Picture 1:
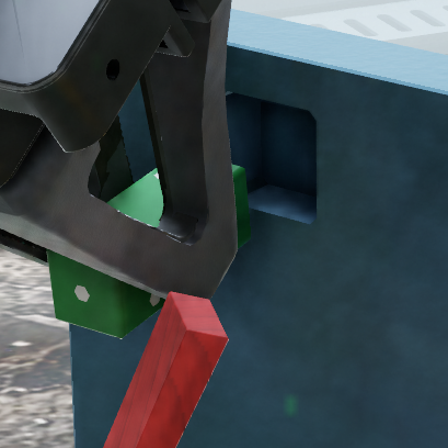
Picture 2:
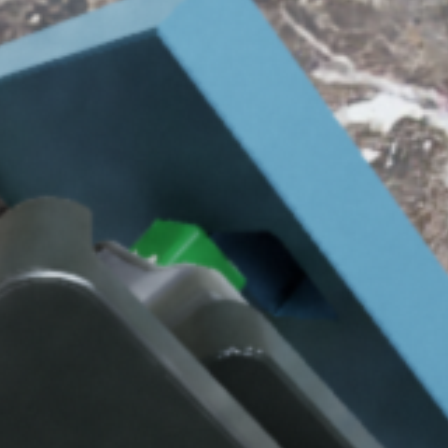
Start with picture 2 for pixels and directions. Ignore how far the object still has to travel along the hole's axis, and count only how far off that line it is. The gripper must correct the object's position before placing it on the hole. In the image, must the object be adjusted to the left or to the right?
To the right

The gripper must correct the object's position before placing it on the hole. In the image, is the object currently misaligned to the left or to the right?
To the left

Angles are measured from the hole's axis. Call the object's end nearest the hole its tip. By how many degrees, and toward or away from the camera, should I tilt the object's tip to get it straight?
8 degrees, away from the camera.

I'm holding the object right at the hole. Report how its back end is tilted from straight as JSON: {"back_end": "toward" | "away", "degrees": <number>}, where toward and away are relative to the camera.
{"back_end": "away", "degrees": 8}

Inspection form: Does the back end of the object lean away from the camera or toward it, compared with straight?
The back end leans 8° away from the camera.
